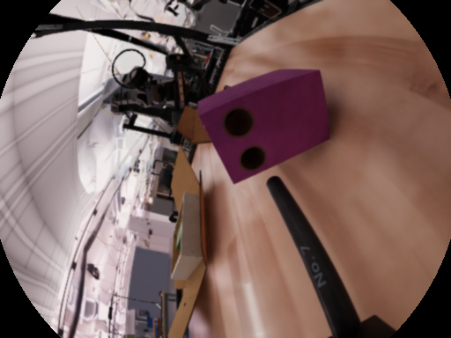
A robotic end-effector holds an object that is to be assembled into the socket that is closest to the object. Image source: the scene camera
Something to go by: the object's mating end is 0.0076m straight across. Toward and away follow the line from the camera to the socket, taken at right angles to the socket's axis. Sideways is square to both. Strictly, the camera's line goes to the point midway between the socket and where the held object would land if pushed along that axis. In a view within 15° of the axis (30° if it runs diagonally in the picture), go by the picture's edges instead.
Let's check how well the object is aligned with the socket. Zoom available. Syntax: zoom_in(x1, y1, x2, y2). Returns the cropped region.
zoom_in(220, 150, 320, 250)
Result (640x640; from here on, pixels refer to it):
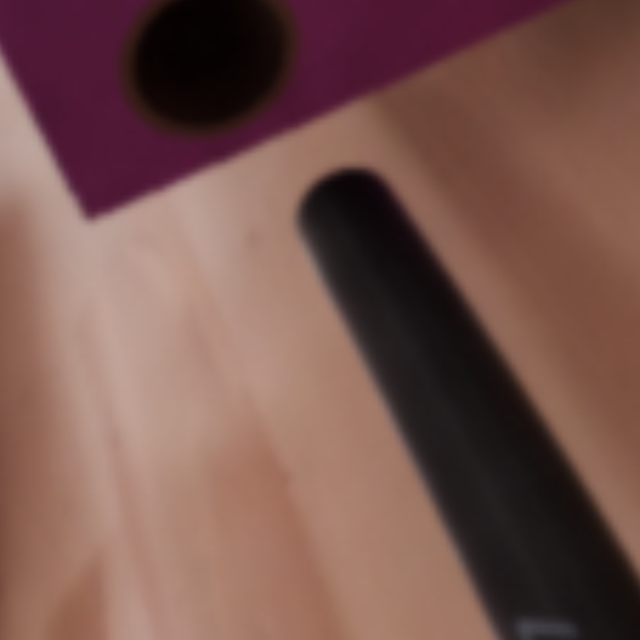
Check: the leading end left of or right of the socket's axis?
right
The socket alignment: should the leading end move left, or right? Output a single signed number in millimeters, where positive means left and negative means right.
2.0
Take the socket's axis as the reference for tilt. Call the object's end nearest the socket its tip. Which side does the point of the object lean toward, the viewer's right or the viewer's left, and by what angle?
The viewer's right, 2°
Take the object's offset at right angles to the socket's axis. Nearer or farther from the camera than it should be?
farther
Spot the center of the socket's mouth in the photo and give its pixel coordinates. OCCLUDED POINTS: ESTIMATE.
(211, 58)
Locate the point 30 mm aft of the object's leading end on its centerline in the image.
(534, 544)
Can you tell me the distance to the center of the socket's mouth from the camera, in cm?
8.4 cm
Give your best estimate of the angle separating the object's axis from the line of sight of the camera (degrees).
43°
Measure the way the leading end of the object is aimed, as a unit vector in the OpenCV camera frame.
[-0.13, -0.53, 0.84]
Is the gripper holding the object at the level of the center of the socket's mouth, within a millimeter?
no
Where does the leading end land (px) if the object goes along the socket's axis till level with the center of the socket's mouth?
(251, 74)
